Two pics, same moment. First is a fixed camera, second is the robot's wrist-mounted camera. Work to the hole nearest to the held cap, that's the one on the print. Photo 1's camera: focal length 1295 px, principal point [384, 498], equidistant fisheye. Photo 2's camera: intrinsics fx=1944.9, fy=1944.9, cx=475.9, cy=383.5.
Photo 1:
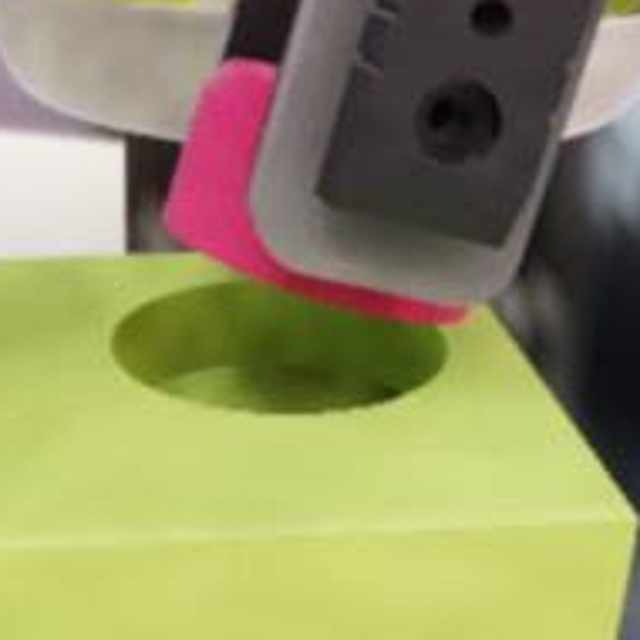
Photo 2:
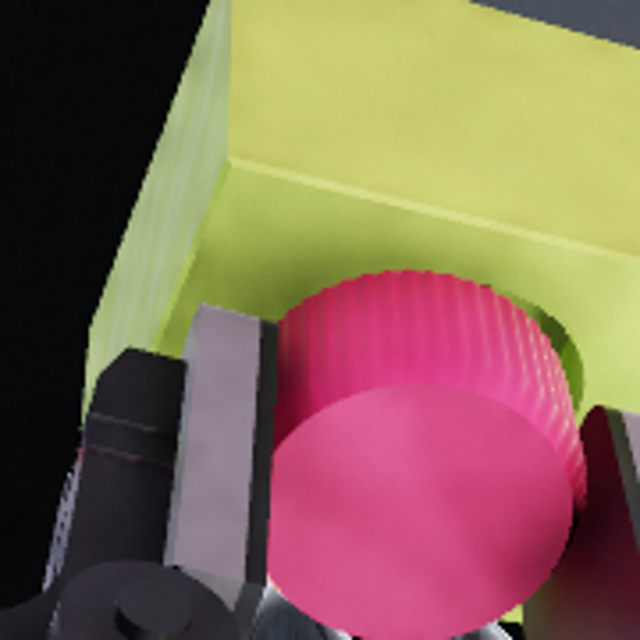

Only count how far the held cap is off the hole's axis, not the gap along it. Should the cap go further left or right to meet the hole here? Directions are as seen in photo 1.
left
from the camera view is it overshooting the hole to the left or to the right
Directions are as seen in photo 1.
to the right
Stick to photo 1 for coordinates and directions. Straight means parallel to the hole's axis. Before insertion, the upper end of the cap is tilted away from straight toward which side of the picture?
Right
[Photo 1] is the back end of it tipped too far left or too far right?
right
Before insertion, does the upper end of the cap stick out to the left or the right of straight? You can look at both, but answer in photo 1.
right
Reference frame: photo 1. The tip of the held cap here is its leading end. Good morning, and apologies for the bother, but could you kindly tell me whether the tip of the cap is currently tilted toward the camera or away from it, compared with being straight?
Toward
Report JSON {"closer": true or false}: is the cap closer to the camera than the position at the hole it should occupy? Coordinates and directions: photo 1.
{"closer": false}
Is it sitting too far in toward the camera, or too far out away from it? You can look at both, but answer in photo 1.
Too far out away from it
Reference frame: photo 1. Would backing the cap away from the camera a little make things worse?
Yes
